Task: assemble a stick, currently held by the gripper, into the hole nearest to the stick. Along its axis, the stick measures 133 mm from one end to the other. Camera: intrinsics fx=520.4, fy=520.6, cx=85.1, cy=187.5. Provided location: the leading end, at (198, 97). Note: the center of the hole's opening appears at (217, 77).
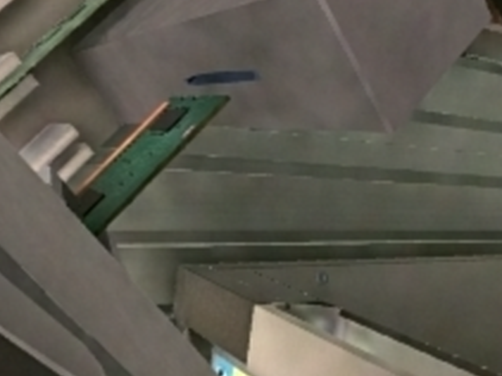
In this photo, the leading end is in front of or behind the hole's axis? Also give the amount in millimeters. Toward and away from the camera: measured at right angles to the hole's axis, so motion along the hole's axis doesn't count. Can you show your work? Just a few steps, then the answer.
Leading end at (198, 97), hole at (217, 77)
Gap along the axis ≈ 4.8 mm
Pushed straight in, it lands at (208, 87)
Its miss has a component of 13.0 px away from the viewer
Scale that way ≈ 1.69 px/mm
Offset = 13.0 / 1.69 = 7.7 mm
=> behind, 7.7 mm
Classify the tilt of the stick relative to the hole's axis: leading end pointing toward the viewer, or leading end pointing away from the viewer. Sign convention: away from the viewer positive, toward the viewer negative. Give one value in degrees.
-1
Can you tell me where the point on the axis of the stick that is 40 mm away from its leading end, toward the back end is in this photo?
(108, 188)
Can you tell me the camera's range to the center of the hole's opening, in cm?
16.1 cm
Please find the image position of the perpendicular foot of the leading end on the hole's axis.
(207, 88)
